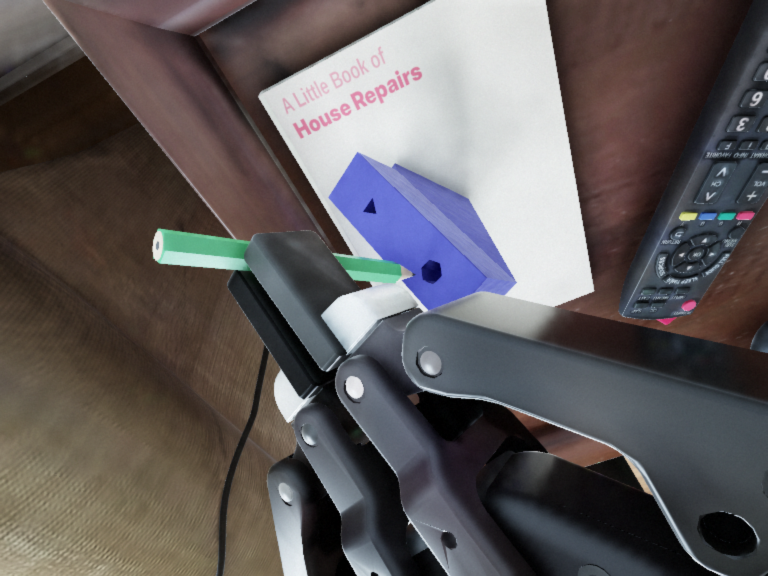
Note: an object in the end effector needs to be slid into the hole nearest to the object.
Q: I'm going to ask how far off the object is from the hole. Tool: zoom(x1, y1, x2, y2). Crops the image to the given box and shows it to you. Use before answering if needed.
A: zoom(360, 220, 480, 340)
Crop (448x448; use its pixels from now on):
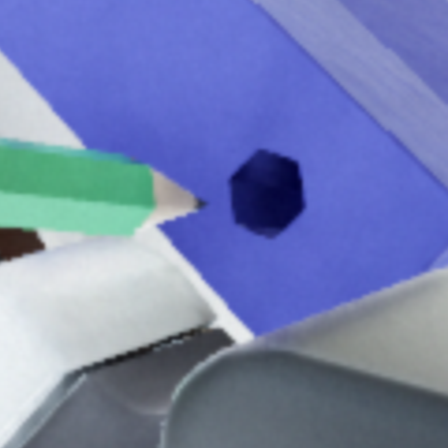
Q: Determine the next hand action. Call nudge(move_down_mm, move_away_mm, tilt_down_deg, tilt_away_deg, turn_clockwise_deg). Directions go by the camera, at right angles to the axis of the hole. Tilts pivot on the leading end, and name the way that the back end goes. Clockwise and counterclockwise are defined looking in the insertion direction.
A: nudge(-1.8, -5.7, -1, -8, 0)
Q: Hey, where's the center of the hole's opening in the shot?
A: (266, 193)
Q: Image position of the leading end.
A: (206, 204)
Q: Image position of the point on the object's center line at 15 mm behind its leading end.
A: (98, 192)
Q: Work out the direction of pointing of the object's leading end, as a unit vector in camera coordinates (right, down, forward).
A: [0.70, 0.05, 0.71]
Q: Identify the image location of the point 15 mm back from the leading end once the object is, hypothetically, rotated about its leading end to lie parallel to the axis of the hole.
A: (117, 193)
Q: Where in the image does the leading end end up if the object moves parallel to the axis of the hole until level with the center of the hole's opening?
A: (213, 205)
